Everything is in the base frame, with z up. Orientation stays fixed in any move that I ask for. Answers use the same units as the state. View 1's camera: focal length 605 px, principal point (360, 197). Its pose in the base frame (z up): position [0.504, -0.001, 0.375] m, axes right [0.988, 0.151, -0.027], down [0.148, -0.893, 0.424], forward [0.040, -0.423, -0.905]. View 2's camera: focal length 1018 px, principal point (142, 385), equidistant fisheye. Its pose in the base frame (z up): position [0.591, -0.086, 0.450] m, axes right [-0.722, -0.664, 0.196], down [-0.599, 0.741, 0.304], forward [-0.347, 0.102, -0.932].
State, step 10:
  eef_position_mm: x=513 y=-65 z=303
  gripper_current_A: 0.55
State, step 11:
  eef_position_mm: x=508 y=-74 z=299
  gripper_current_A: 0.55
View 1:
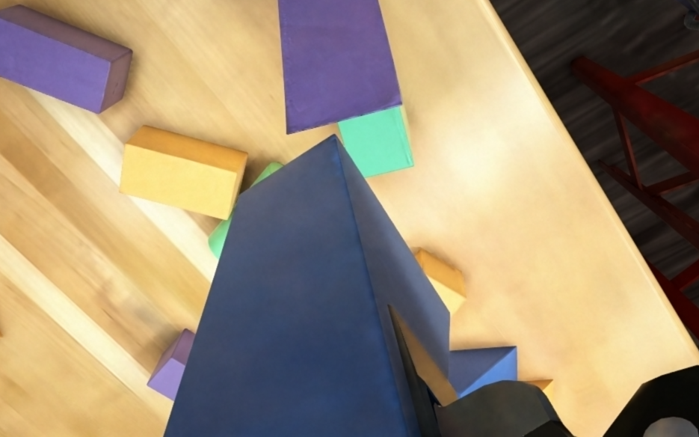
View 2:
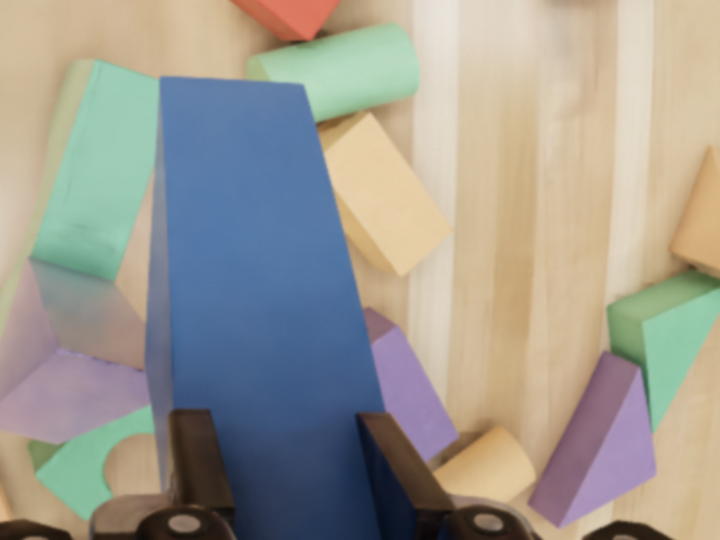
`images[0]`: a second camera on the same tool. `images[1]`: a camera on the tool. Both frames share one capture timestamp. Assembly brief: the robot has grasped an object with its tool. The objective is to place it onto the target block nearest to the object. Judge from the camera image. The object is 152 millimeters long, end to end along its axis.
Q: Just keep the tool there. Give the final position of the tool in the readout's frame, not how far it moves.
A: x=508 y=-74 z=299
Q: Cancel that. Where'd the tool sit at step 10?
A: x=513 y=-65 z=303
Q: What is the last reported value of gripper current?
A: 0.55 A
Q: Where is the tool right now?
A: x=508 y=-74 z=299
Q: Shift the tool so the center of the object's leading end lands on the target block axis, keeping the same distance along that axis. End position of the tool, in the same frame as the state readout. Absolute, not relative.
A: x=510 y=-69 z=299
